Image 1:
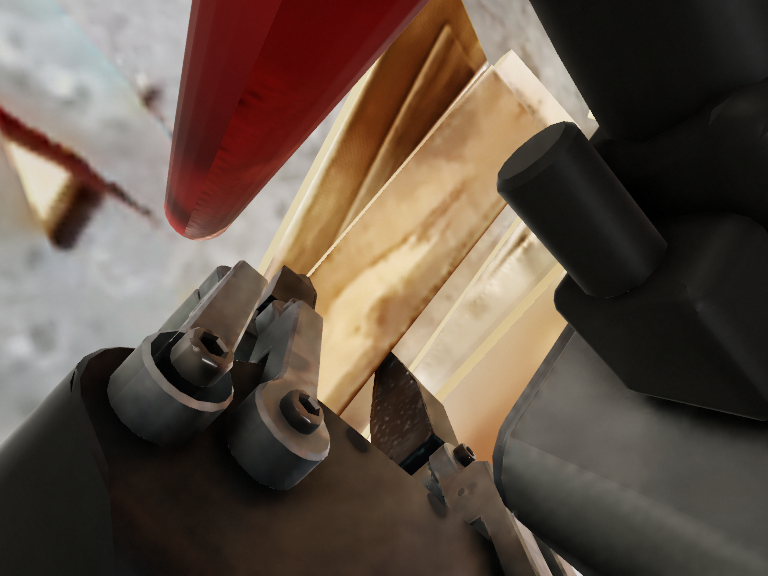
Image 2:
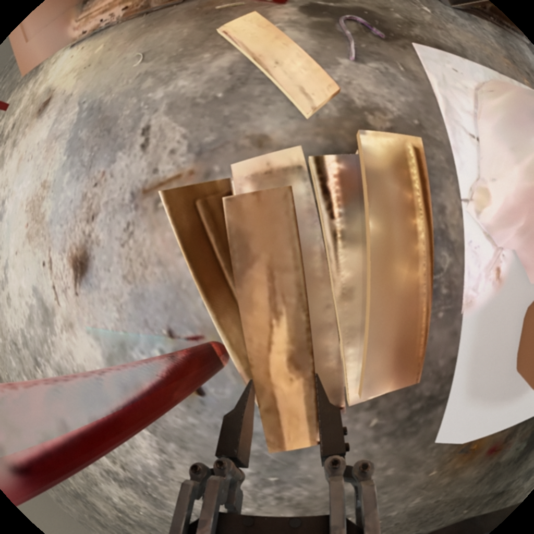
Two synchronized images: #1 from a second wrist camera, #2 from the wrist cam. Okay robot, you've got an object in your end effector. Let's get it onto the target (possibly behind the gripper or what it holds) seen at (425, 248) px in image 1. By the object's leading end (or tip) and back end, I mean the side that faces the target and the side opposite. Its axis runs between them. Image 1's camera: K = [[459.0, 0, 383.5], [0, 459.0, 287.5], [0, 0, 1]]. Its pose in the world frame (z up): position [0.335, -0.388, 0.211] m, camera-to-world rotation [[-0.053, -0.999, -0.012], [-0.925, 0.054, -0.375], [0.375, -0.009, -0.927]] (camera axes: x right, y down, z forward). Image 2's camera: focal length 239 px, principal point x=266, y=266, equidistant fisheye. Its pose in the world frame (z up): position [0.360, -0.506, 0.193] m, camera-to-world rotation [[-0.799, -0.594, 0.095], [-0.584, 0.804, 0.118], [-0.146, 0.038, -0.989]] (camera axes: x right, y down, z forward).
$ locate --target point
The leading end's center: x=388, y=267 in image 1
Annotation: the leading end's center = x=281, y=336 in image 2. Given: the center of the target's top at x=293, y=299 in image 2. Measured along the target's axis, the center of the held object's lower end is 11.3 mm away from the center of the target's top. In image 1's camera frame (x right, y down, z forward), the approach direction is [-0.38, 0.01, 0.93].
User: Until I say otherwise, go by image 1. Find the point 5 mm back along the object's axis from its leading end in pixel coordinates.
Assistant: x=393, y=266
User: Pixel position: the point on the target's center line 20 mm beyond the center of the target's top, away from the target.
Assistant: x=449, y=243
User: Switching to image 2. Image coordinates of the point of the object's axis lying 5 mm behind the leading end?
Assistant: x=280, y=339
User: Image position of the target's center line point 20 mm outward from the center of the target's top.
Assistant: x=291, y=305
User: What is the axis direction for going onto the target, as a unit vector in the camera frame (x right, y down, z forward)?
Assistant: [0.15, -0.04, 0.99]
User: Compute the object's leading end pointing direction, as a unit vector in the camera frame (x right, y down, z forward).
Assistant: [0.16, -0.01, 0.99]
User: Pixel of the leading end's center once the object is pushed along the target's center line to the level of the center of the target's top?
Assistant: x=282, y=331
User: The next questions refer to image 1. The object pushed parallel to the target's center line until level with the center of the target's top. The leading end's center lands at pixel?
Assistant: x=377, y=269
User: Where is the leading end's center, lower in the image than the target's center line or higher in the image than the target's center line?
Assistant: Lower
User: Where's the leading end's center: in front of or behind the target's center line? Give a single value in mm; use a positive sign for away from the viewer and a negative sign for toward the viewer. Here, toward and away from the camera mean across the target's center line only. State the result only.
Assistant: -23
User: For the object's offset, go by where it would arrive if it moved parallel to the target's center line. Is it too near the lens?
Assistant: Yes
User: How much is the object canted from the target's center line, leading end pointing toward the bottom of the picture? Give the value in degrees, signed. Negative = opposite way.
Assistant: 1
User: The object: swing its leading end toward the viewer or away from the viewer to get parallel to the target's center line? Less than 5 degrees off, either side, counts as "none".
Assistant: none
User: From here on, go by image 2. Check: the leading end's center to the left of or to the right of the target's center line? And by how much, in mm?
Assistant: Left, 7 mm
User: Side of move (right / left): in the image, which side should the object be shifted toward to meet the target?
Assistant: Right
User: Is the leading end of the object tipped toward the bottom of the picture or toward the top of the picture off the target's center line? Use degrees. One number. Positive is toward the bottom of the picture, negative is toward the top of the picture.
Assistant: 2
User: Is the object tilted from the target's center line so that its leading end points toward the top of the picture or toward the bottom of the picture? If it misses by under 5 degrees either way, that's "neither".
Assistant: neither
